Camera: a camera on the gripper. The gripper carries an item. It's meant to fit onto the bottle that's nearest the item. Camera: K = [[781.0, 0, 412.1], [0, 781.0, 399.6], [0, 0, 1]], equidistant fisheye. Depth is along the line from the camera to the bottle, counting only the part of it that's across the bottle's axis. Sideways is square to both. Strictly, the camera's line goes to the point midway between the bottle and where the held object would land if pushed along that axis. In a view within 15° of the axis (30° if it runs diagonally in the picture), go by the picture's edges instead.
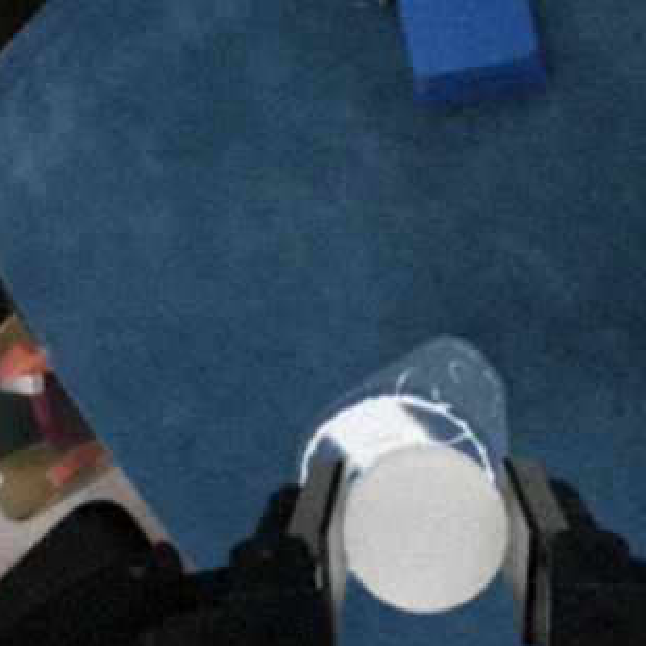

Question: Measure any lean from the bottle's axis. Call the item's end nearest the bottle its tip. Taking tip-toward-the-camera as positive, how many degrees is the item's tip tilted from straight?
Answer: -11 degrees

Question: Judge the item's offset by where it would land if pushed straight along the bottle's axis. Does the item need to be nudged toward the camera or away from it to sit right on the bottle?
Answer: Away from it

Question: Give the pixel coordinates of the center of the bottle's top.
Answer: (392, 503)

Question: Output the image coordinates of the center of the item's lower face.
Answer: (423, 521)

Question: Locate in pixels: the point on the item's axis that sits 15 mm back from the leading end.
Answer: (426, 533)

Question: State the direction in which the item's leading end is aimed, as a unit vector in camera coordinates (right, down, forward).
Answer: [-0.02, 0.00, 1.00]

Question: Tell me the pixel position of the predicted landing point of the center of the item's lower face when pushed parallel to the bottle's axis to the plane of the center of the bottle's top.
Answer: (437, 483)
